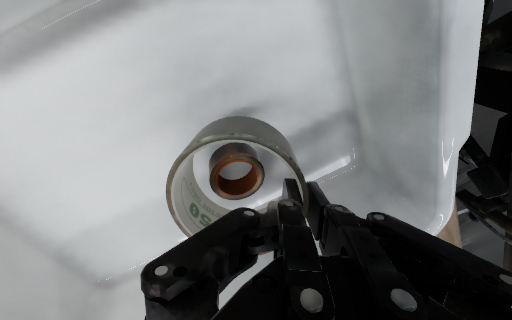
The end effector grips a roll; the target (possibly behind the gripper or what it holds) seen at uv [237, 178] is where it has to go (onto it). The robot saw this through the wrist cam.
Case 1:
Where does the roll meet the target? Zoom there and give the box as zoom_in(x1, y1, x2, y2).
zoom_in(160, 50, 350, 240)
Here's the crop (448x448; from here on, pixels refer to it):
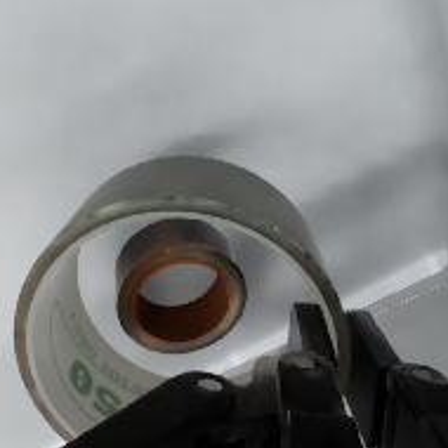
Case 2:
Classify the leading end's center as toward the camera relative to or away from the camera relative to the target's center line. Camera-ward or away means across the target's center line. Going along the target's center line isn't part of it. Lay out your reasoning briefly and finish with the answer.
Leading end at (193, 283), target at (183, 303)
Gap along the axis ≈ 12.6 mm
Pushed straight on, it lands at (188, 264)
Its miss has a component of 36.6 px toward the camera
Scale that way ≈ 2.33 px/mm
Offset = 36.6 / 2.33 = 15.7 mm
Answer: Toward
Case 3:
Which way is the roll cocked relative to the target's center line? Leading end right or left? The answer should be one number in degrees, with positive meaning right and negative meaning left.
9
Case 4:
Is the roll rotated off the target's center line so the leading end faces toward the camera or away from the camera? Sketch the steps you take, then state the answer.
Leading end at (193, 283)
30 mm back along its center line: (187, 326)
If it were straight, that would be at (208, 339)
The difference has a component of 15.3 px toward the camera
At about 2.75 px/mm, that's 15.3 / 2.75 = 5.6 mm
Its back end leans asin(5.6 / 30) = 11° that way, so its leading end points away from the camera
Answer: Away
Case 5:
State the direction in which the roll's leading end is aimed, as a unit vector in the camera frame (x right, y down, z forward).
[0.00, -0.37, 0.93]
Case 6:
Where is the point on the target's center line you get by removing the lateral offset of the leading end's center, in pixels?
(187, 324)
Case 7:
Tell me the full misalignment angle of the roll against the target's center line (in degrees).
14°
